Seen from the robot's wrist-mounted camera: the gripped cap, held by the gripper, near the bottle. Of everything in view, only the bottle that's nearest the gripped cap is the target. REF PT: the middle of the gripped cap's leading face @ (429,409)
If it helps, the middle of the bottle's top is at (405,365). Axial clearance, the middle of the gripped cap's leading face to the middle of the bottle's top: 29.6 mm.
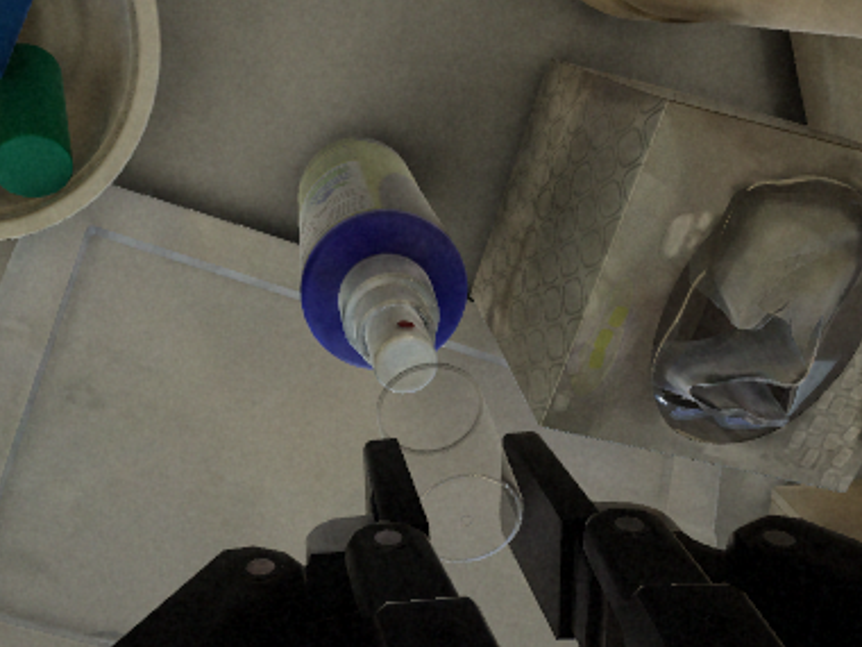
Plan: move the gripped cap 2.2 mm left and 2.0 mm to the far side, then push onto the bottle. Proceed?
No. Swing the gripped cap's back end 6 deg to the near side, pivoting on its leading end. Then make that move, and slide it straight on.
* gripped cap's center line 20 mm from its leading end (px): (447,464)
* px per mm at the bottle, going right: 4.1
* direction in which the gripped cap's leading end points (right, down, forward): [-0.04, -0.48, 0.88]
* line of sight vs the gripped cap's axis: 34 deg
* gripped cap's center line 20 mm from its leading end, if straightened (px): (444,455)
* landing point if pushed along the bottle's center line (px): (412,355)
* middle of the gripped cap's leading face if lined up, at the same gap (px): (422,420)
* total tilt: 6 deg
